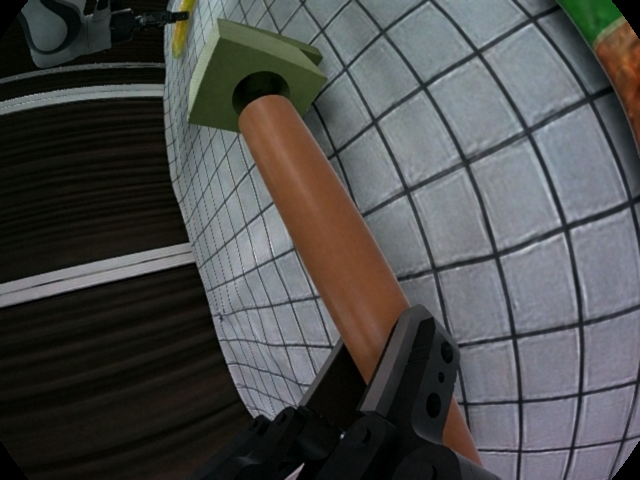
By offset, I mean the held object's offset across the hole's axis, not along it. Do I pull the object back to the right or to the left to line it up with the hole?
right
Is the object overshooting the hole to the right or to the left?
left
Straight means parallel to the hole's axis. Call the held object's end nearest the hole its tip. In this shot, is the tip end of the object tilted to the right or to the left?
It's tilted to the left.
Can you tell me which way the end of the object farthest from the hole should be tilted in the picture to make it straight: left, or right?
Left
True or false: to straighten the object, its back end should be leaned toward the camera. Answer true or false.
true
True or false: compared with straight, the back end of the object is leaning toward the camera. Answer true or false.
false
